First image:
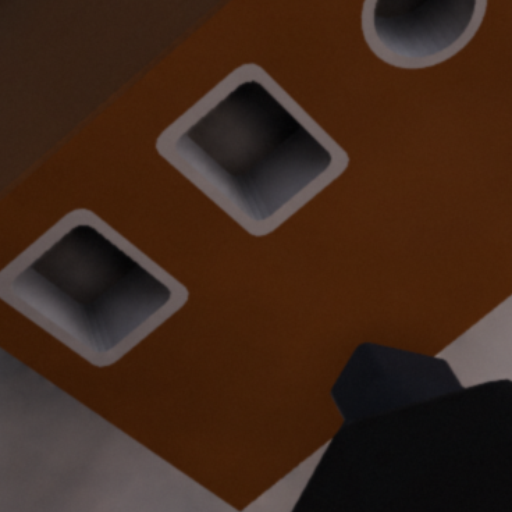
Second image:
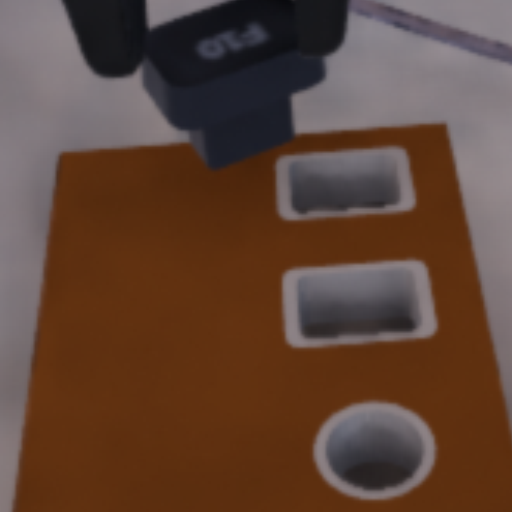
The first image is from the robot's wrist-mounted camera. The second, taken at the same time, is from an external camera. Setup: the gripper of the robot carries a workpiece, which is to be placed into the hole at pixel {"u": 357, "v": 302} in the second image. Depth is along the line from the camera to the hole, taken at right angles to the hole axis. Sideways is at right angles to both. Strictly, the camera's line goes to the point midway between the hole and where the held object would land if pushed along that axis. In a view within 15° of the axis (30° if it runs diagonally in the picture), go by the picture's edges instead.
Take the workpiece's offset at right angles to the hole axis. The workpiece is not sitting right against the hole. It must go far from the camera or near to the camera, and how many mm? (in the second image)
Near to the camera, by 1 mm.
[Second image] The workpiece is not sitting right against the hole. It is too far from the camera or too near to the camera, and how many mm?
Too far from the camera, by 1 mm.
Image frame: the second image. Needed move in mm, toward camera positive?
1 mm
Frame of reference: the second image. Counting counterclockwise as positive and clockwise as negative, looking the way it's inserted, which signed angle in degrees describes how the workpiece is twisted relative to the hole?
24°
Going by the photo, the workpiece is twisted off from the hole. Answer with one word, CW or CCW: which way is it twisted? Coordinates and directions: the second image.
CCW
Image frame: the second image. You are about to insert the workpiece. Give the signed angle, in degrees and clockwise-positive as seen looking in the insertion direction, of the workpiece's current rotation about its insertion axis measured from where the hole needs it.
-24°
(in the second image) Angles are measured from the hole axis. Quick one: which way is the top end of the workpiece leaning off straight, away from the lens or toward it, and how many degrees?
Toward the lens, 2°
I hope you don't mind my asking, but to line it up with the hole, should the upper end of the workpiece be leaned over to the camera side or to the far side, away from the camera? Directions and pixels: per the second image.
Far side
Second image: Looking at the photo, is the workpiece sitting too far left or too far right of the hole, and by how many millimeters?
Too far left, 10 mm
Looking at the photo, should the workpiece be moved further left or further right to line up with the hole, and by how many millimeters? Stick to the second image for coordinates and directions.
Further right, 10 mm
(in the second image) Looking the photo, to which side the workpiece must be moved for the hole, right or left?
Right
